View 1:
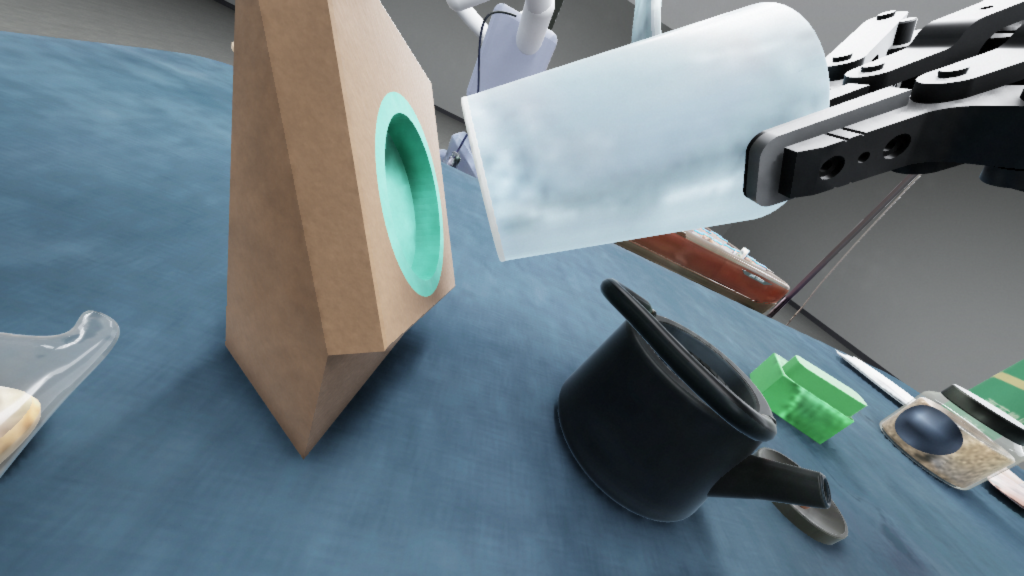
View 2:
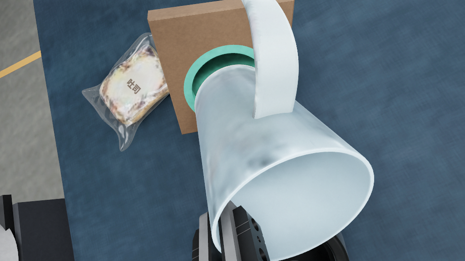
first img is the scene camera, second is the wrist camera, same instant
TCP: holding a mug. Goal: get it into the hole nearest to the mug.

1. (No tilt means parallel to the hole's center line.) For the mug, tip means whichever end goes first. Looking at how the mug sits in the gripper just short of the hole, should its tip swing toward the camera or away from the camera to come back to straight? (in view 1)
Its tip should swing 4° away from the camera.

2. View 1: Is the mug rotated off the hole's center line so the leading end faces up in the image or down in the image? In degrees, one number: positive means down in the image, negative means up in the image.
+8

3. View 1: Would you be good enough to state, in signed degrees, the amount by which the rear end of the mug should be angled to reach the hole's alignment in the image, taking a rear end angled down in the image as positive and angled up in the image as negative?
+8°

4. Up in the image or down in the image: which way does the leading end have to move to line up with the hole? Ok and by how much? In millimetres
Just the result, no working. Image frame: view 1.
Down, 3.9 mm

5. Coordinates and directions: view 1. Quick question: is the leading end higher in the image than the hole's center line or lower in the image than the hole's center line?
Higher
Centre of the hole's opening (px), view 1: [418, 201]
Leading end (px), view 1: [481, 185]
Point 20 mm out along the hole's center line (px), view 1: [467, 197]
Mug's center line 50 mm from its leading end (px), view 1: [603, 157]
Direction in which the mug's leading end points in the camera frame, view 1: [-0.97, 0.23, 0.00]
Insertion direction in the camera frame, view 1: [-1.00, 0.08, 0.04]
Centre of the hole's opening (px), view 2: [229, 88]
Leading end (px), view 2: [234, 103]
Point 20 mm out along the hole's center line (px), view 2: [234, 102]
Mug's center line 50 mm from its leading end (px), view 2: [255, 141]
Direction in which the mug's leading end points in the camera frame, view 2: [-0.25, -0.56, 0.79]
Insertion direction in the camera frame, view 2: [-0.20, -0.68, 0.70]
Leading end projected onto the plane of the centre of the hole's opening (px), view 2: [228, 84]
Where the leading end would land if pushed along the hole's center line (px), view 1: [417, 191]

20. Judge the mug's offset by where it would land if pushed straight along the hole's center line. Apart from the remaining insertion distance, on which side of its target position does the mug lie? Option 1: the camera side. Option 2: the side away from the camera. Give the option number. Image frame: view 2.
1

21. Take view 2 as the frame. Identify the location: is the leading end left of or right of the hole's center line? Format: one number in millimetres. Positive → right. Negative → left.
0.0
